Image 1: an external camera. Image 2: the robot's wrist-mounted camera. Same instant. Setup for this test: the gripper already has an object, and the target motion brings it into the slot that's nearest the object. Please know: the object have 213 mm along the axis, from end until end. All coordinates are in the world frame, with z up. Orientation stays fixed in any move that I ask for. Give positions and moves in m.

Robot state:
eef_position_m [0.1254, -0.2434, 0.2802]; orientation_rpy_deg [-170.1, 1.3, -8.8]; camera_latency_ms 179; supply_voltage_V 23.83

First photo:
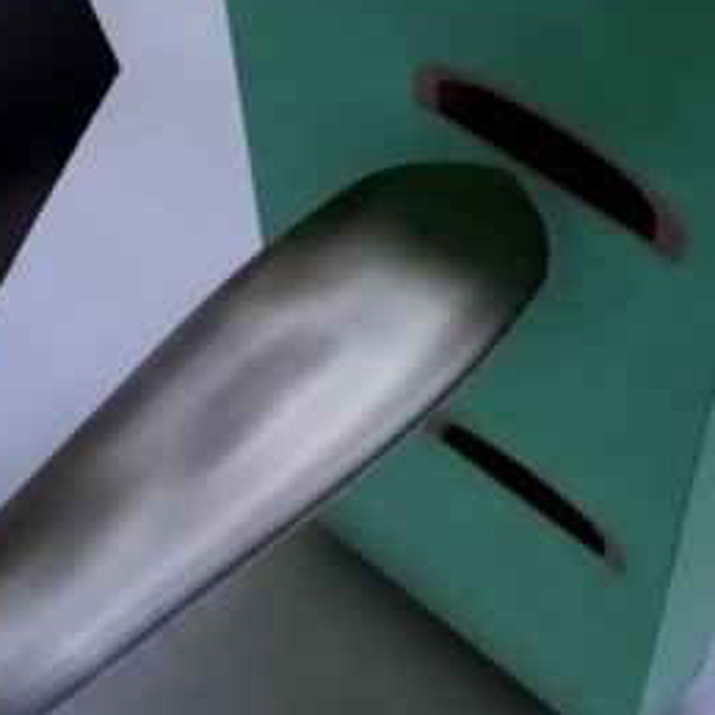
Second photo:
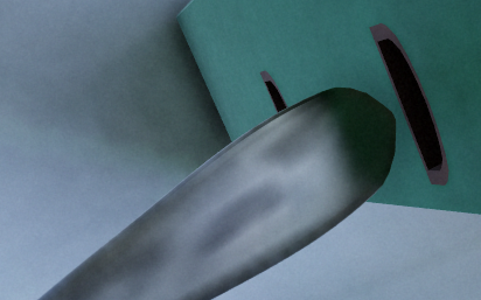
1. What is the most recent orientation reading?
[-170.1, 1.3, -8.8]
